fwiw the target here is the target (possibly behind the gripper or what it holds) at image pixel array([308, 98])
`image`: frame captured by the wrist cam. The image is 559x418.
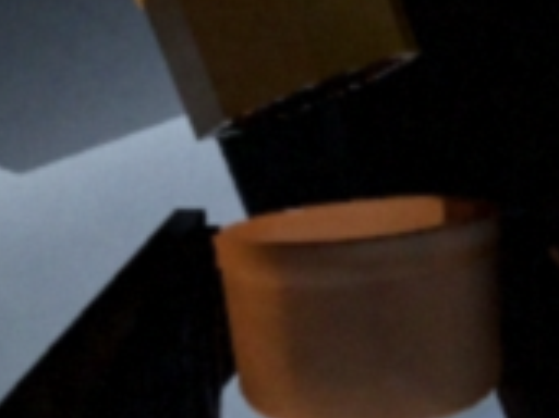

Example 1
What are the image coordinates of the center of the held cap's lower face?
[352, 218]
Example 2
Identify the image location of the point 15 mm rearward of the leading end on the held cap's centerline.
[365, 346]
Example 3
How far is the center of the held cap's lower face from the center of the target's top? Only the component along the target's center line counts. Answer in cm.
1.4 cm
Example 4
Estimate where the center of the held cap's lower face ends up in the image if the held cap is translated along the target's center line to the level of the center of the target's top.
[308, 99]
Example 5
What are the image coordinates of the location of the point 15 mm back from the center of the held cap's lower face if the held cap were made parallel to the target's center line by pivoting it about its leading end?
[397, 340]
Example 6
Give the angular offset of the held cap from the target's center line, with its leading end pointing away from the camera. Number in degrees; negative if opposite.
-2
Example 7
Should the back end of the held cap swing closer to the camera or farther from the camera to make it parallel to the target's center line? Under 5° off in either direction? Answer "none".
none
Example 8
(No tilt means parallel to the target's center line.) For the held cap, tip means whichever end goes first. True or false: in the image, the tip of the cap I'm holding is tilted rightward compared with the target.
True
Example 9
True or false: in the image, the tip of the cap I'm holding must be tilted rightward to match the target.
False
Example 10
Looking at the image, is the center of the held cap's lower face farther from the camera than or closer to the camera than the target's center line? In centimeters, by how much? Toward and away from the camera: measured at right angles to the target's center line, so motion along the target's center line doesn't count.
Can't tell exactly from this view: somewhere between 0.7 cm closer and 1.4 cm farther. A closer look or another angle would help.
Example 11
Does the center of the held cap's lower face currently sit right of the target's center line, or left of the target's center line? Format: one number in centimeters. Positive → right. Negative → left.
0.0
